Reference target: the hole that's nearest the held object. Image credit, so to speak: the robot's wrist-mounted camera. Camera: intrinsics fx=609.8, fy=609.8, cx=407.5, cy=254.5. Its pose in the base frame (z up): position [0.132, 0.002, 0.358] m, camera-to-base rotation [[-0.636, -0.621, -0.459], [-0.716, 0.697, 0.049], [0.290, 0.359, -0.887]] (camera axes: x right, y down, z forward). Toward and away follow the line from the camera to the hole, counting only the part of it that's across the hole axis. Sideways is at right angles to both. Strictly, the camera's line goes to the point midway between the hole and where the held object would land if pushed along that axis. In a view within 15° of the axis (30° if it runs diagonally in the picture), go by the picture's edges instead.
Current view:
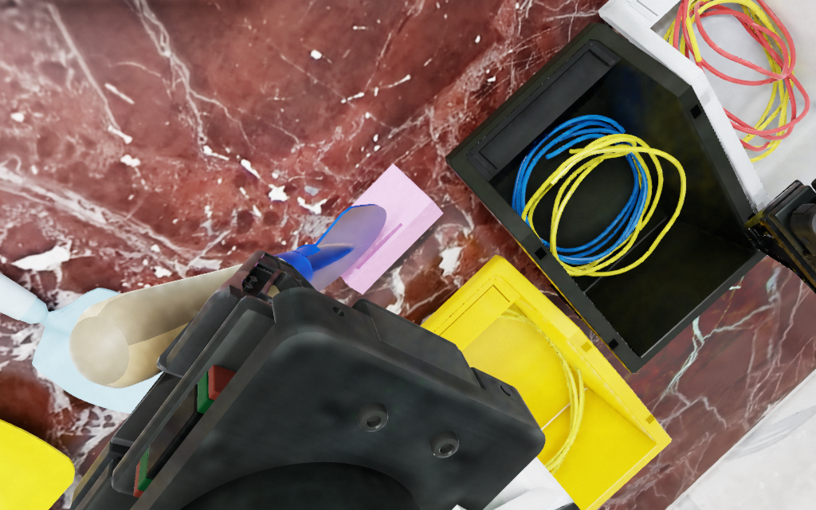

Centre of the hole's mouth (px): (379, 246)
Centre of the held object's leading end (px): (371, 243)
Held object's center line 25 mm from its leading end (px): (356, 247)
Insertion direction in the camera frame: [0.37, 0.32, 0.87]
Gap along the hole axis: 9.9 mm
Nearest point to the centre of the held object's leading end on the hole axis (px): (371, 240)
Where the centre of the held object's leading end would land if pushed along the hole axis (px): (379, 249)
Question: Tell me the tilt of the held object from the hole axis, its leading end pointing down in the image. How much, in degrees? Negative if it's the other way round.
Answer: -15
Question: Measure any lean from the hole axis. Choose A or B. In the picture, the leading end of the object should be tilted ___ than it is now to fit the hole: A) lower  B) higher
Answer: A
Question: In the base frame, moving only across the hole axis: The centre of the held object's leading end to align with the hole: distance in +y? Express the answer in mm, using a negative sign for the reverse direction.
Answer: -1.2
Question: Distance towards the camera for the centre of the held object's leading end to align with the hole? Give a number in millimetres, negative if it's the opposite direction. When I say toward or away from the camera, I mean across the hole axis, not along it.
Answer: -1.3
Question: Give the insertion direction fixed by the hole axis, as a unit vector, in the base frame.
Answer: [-0.83, 0.00, -0.55]
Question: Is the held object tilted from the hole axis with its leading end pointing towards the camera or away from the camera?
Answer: Away
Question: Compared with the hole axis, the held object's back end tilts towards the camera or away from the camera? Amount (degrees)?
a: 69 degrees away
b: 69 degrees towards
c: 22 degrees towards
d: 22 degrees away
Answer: c
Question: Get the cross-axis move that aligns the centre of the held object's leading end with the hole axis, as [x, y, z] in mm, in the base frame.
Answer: [0.8, -1.2, -1.3]
